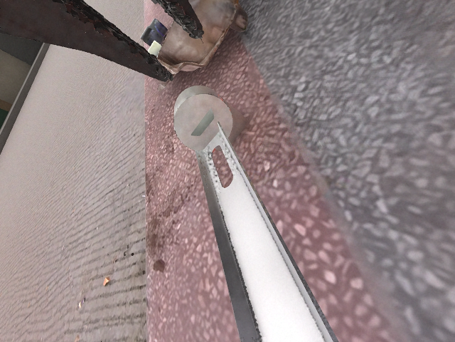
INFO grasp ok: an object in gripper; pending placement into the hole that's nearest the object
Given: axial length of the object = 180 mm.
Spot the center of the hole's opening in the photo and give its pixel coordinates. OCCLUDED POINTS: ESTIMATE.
(204, 124)
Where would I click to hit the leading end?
(209, 138)
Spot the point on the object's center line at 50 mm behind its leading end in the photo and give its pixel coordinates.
(231, 195)
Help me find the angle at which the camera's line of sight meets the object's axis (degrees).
27 degrees
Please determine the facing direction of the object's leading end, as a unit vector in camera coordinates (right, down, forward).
[-0.23, -0.54, 0.81]
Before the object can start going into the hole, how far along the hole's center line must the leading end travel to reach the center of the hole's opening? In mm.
29.4 mm
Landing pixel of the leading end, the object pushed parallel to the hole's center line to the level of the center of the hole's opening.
(204, 123)
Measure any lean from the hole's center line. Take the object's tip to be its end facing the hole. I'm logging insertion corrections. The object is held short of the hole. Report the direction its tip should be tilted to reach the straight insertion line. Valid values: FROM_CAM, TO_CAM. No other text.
FROM_CAM
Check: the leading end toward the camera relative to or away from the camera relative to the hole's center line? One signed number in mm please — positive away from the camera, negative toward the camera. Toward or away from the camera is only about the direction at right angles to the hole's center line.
-0.4
